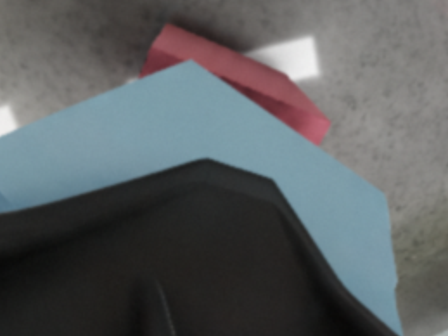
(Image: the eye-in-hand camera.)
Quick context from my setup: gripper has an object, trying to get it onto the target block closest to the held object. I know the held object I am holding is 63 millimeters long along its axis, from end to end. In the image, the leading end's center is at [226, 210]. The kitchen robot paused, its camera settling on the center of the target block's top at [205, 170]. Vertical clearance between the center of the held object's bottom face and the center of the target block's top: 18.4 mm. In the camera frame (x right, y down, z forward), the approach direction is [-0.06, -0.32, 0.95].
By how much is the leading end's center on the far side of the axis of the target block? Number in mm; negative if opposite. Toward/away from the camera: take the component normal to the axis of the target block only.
2.9
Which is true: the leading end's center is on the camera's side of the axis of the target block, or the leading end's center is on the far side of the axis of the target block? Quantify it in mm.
Far side, 2.9 mm
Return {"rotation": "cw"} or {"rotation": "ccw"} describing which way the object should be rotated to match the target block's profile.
{"rotation": "ccw"}
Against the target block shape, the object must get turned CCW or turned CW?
CCW
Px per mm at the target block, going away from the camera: 2.8
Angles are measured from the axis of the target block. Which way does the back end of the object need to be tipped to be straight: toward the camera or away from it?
The back end needs to be tipped away from the camera.
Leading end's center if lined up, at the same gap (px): [208, 203]
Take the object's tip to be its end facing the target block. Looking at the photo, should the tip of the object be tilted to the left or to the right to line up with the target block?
To the left.
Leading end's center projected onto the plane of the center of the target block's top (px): [221, 176]
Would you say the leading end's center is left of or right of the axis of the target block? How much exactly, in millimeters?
Right, 4.7 mm
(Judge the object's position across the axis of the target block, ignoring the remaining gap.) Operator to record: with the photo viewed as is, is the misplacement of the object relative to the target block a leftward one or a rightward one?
Rightward
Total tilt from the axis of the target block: 23.4°
